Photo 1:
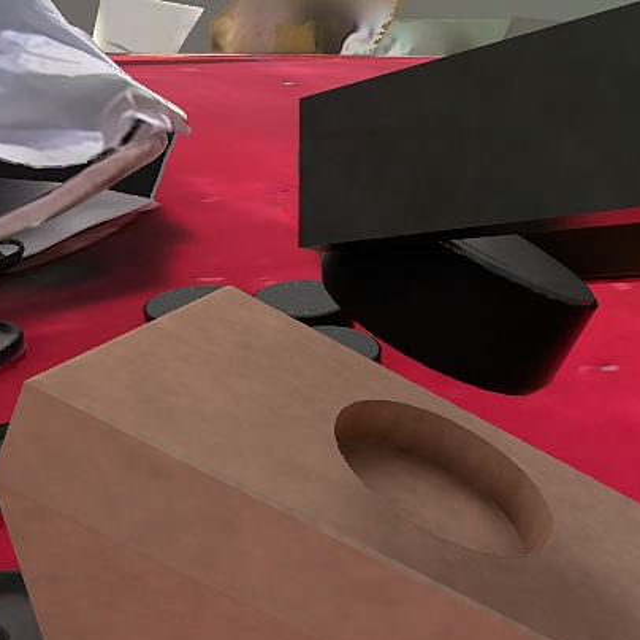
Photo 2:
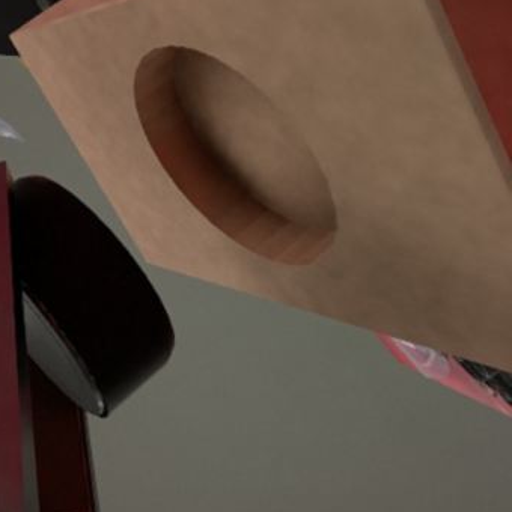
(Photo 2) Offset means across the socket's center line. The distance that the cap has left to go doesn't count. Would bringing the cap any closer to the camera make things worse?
No
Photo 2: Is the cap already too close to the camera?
No
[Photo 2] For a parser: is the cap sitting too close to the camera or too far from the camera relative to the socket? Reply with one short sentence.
It is too far from the camera.
